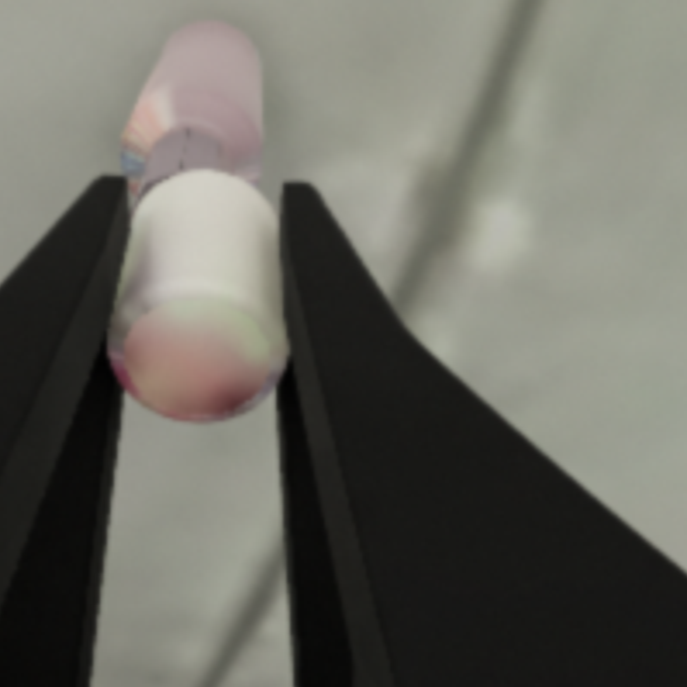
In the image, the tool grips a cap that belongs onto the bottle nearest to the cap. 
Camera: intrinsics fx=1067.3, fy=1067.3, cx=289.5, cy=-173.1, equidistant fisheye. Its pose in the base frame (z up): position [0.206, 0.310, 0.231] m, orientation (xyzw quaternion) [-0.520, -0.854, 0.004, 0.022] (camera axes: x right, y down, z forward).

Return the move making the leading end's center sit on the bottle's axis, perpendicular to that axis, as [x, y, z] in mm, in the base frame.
[5.4, -1.8, 0.0]
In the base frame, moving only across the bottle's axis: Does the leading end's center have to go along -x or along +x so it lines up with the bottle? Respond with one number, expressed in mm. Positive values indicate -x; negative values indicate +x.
-5.4
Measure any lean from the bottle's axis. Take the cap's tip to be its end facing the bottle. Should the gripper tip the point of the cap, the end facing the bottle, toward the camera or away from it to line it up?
Away from it
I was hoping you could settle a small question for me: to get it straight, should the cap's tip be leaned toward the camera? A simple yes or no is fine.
No
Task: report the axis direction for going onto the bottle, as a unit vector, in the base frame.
[0.00, 0.00, -1.00]
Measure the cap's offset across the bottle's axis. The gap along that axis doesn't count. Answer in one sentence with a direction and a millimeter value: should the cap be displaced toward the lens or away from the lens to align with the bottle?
It should be displaced 4.6 mm away from the lens.
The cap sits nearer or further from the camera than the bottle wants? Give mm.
Nearer, 4.6 mm.
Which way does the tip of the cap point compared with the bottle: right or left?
Left
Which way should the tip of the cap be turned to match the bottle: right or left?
Right
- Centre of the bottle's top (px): (179, 219)
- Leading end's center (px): (205, 232)
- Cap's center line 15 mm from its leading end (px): (200, 299)
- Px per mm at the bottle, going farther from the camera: 7.2
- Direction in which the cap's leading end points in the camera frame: [-0.04, -0.10, 0.99]
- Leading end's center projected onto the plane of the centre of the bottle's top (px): (210, 190)
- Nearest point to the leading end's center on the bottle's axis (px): (170, 263)
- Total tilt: 8°
